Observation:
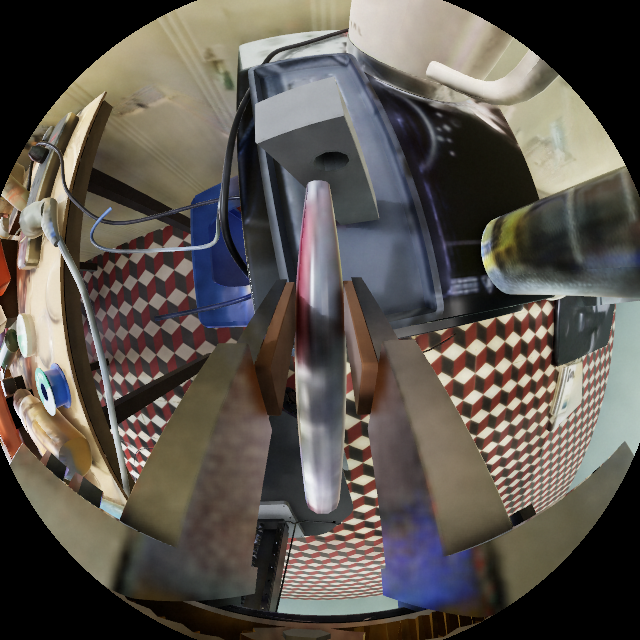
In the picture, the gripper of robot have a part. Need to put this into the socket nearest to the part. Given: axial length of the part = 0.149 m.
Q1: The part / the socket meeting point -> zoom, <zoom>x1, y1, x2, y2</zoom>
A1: <zoom>230, 80, 430, 280</zoom>
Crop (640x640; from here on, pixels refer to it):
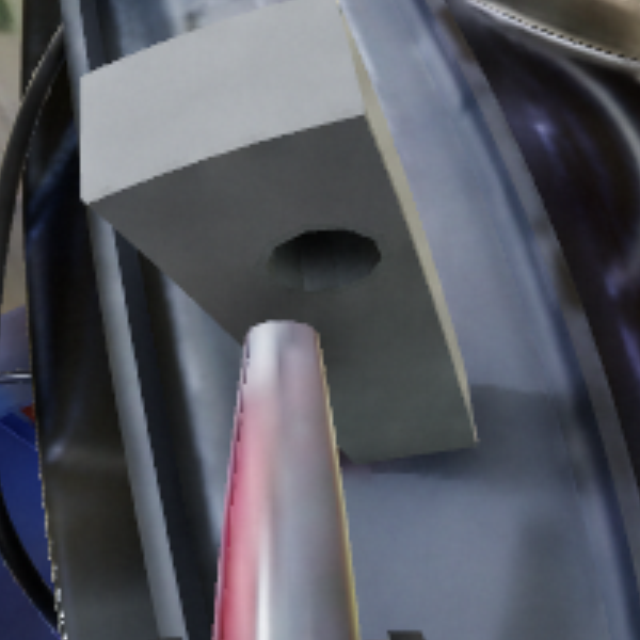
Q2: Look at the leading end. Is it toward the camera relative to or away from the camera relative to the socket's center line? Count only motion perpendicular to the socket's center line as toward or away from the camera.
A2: Away
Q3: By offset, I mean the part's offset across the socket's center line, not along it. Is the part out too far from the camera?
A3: Yes
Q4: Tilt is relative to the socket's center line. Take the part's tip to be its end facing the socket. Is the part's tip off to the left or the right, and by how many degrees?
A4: The right, 6°
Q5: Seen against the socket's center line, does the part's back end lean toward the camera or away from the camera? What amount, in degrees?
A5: Away, 5°
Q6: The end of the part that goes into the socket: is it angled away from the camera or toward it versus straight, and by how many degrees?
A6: Toward the camera, 5°
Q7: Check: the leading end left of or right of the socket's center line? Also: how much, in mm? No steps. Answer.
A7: Left, 5.5 mm
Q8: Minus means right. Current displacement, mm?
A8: 5.5 mm
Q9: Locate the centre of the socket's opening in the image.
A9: (323, 261)
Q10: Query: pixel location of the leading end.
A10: (282, 334)
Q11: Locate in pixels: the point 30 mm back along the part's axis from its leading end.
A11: (286, 599)
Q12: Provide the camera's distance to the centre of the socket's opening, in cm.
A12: 8.4 cm
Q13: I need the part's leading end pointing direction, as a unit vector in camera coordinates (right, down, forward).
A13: [-0.01, -0.98, -0.19]
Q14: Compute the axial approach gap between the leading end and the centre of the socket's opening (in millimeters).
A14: 4.9 mm
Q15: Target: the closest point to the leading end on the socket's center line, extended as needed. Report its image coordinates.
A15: (329, 299)
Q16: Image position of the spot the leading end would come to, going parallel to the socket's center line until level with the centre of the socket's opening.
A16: (277, 298)
